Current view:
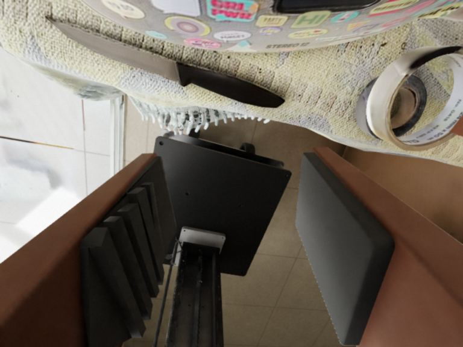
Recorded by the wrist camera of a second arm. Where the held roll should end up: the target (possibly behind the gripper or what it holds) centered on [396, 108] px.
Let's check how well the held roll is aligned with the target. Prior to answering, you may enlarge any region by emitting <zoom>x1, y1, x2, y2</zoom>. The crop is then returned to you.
<zoom>263, 50, 463, 250</zoom>
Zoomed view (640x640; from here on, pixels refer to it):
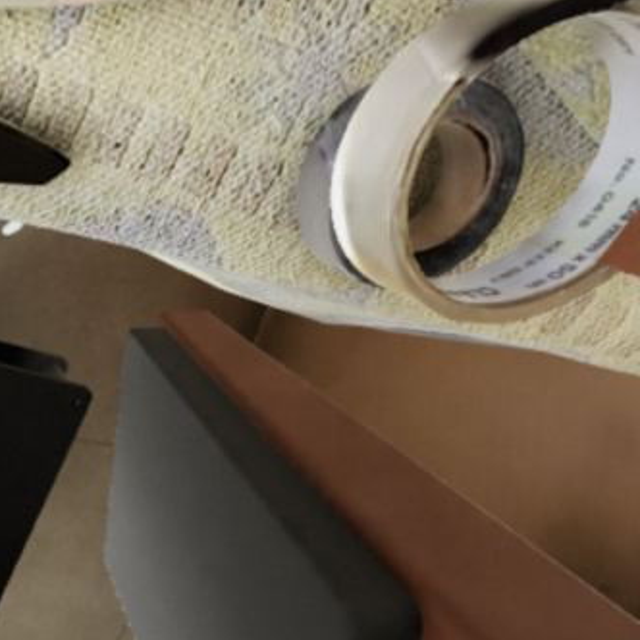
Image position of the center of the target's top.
[426, 188]
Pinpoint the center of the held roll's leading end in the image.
[476, 153]
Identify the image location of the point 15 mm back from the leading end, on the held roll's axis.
[516, 162]
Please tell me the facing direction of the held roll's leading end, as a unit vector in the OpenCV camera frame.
[-0.08, -0.47, 0.88]
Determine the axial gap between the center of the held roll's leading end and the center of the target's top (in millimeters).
12.0
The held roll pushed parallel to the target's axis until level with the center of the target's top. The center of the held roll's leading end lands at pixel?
[447, 149]
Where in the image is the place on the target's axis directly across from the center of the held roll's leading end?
[454, 193]
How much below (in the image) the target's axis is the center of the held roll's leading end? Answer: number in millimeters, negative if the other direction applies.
-12.8
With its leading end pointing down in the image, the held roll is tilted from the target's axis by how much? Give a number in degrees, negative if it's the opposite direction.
-3
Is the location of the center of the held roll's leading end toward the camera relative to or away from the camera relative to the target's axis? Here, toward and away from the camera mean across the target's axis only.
away
